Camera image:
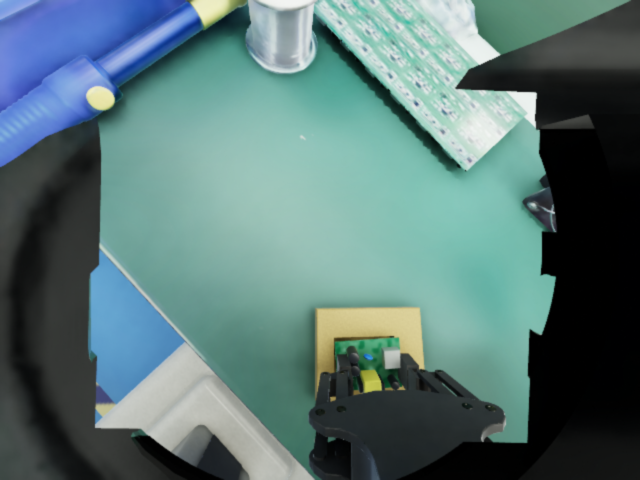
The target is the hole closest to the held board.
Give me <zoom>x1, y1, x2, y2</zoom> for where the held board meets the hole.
<zoom>300, 280, 440, 420</zoom>
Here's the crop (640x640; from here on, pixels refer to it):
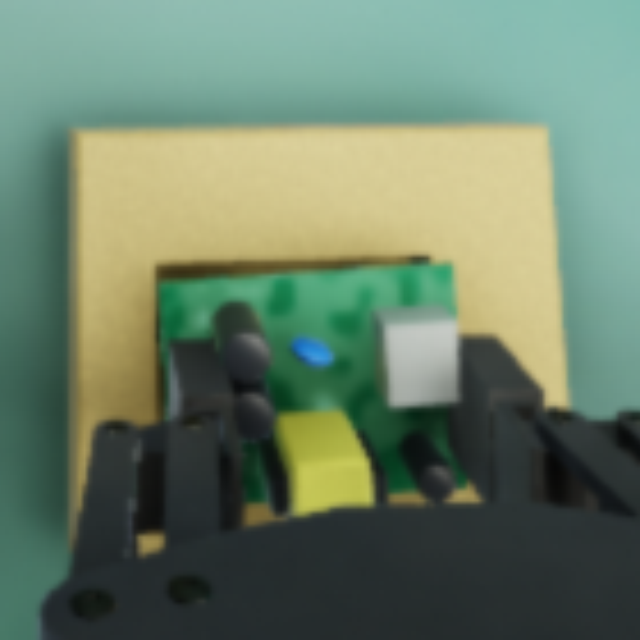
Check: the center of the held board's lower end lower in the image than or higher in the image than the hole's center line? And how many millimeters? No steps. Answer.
Higher, 0.5 mm
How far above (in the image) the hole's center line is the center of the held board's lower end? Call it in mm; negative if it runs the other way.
0.5
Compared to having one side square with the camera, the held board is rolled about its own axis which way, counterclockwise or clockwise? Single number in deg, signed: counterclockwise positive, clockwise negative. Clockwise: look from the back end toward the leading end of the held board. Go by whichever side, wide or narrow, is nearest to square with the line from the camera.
-21
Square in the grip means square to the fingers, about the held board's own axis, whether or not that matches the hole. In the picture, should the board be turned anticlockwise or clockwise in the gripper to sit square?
clockwise
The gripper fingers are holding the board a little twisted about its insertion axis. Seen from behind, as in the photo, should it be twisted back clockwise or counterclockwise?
Clockwise
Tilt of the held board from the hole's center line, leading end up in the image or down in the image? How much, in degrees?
Up, 10 deg
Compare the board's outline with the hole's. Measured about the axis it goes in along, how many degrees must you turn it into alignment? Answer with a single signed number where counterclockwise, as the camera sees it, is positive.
-4 degrees
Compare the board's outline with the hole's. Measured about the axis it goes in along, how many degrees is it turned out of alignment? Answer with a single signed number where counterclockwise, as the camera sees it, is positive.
+4 degrees
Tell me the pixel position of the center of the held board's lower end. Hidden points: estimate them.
[311, 382]
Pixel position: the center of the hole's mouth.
[299, 374]
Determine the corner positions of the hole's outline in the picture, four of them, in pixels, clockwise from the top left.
[154, 263], [431, 255], [444, 485], [158, 500]
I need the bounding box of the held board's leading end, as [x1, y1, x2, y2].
[157, 261, 465, 505]
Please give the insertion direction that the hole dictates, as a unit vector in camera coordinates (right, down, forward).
[-0.12, 0.19, 0.97]
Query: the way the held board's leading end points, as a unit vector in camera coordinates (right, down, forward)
[-0.02, 0.02, 1.00]
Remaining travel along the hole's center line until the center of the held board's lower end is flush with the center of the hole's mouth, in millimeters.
7.5 mm
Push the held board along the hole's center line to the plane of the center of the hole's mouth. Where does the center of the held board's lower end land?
[298, 371]
